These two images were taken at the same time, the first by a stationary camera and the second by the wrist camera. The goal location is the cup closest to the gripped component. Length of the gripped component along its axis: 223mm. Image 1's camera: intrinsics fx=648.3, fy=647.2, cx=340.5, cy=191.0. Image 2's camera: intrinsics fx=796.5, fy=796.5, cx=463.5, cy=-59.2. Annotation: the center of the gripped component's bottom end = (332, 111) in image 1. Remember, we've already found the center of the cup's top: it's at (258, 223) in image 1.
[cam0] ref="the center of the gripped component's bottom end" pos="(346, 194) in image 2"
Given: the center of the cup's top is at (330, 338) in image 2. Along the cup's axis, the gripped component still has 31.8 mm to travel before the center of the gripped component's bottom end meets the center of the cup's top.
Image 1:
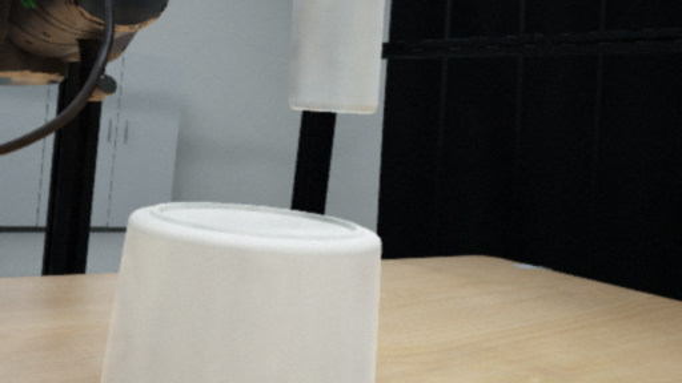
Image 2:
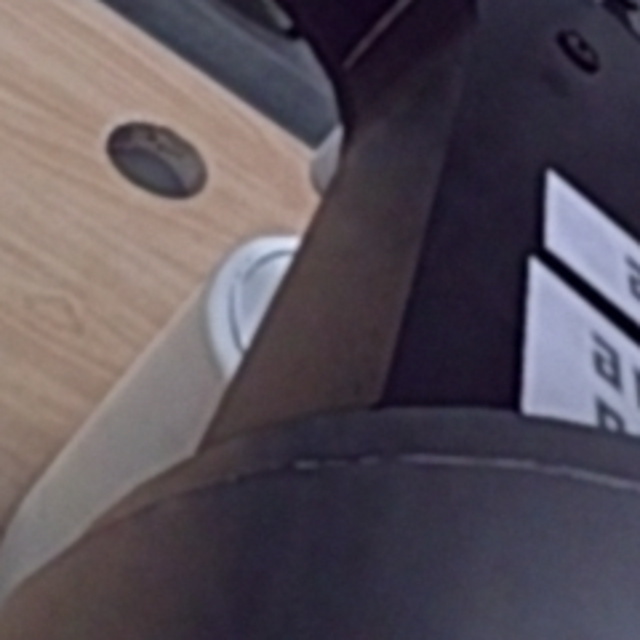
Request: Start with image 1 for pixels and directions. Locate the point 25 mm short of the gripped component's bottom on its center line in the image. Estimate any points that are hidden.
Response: (338, 17)

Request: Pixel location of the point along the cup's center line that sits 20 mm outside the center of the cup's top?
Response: (267, 147)

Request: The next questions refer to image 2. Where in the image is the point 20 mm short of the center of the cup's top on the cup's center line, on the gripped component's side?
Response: (377, 280)

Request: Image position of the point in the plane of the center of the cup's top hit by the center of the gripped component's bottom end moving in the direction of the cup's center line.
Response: (274, 288)

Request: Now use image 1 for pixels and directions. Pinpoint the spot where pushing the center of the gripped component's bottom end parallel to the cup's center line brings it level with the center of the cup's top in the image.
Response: (319, 225)

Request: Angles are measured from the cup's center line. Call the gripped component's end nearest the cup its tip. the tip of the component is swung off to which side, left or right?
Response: right

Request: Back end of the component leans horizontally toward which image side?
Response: Left

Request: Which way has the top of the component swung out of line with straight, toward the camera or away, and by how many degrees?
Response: Toward the camera, 4°

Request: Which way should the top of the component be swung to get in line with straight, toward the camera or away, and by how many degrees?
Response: Away from the camera, 4°

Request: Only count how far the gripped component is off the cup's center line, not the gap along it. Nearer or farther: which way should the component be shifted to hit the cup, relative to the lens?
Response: Nearer

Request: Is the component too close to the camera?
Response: No.

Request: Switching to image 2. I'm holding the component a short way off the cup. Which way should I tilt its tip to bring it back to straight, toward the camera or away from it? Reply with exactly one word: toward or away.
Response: away

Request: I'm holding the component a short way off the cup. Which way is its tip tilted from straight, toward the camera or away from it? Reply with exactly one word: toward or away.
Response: toward
